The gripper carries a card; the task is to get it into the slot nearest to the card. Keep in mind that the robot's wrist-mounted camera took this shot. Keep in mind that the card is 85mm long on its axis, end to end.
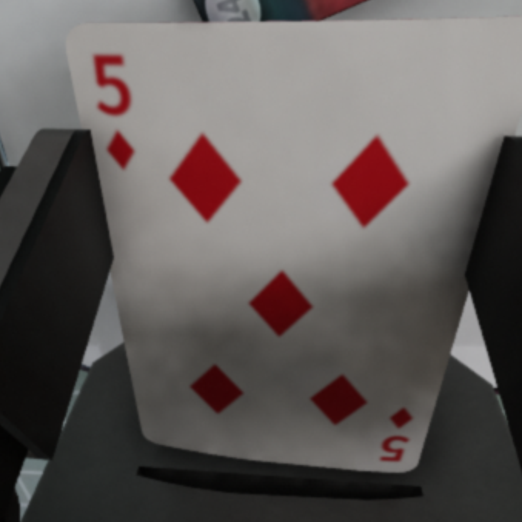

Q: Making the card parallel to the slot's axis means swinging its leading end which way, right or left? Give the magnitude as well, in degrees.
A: 3.3° right
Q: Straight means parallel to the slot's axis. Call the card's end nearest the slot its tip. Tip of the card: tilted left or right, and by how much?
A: Left by 3.3°
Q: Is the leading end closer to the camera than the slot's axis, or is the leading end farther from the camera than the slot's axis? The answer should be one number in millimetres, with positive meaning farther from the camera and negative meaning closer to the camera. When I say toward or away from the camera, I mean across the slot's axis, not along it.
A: 3.2
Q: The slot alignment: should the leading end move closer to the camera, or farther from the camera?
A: Closer
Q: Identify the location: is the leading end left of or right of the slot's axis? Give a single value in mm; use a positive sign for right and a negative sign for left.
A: 0.4
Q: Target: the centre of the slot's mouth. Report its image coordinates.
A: [273, 486]
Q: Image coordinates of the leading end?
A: [273, 459]
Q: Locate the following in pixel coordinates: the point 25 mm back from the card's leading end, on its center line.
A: [277, 377]
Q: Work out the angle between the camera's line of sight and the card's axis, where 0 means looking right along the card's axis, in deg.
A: 31.4
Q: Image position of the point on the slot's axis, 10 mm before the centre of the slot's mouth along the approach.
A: [271, 457]
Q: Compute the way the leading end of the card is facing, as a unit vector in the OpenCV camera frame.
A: [0.03, 0.85, 0.52]
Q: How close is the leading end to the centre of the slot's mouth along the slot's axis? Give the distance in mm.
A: 4.0 mm
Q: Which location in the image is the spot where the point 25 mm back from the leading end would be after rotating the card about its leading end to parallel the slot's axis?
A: [269, 377]
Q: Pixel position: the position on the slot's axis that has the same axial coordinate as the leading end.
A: [272, 474]
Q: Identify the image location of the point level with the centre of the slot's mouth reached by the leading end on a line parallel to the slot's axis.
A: [274, 470]
